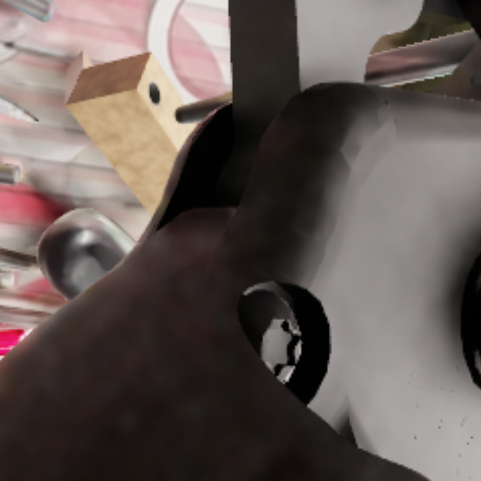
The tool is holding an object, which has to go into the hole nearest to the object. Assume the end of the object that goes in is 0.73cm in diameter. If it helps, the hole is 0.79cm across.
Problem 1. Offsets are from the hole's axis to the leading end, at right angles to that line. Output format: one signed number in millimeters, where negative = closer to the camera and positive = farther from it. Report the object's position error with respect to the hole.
-5.4
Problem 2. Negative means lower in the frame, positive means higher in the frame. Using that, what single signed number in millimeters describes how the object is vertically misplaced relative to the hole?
-9.7 mm
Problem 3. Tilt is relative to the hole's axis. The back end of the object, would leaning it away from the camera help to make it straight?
Yes
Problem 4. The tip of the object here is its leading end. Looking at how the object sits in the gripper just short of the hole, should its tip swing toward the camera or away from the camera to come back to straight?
Its tip should swing 20° toward the camera.
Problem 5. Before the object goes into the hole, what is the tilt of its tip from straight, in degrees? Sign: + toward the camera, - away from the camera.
-20°
